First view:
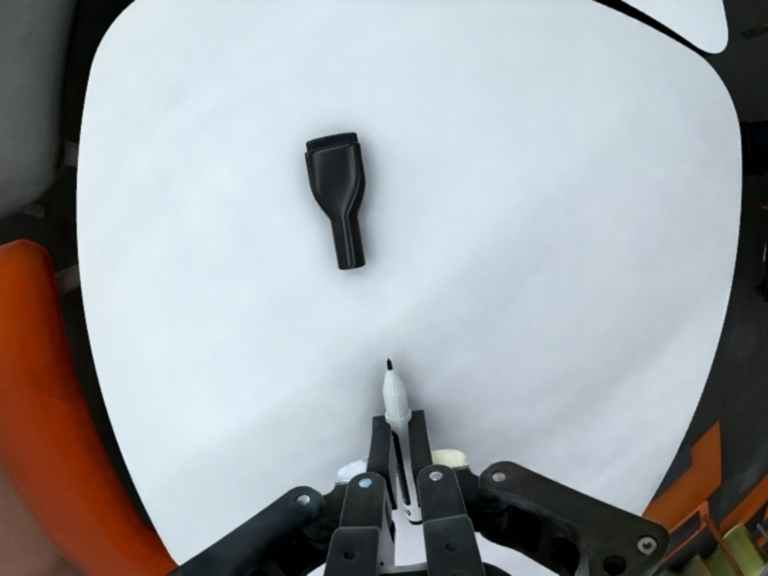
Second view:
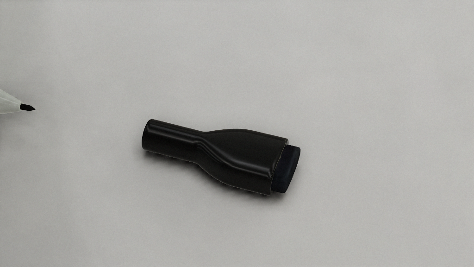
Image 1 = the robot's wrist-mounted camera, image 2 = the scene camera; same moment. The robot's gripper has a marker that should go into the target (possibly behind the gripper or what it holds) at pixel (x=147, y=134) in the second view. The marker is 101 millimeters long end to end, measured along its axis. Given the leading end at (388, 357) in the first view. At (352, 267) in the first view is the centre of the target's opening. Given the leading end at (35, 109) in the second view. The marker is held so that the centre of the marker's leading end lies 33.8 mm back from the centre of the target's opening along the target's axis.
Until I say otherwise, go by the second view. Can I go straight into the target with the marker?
No. Tilt the marker's tail end 3 deg toward the top of the picture and 3 deg nearer to the camera, pivoting on its leading end. Move the marker 10.4 mm further from the camera. Then guide it straight in.
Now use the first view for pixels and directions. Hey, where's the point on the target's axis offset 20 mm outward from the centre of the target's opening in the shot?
(361, 319)
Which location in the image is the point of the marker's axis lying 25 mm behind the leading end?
(397, 411)
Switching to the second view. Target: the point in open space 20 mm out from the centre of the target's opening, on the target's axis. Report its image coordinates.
(88, 119)
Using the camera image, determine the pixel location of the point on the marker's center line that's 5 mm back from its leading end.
(21, 106)
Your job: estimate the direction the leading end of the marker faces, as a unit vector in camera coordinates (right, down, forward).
[0.95, 0.18, -0.25]
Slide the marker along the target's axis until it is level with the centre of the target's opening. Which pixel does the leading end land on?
(136, 134)
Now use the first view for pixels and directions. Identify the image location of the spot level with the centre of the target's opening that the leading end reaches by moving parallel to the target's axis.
(373, 266)
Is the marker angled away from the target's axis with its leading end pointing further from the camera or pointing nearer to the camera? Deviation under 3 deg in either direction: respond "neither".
nearer
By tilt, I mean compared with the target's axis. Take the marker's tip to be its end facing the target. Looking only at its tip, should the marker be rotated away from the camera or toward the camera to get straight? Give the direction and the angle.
Away from the camera, 4°
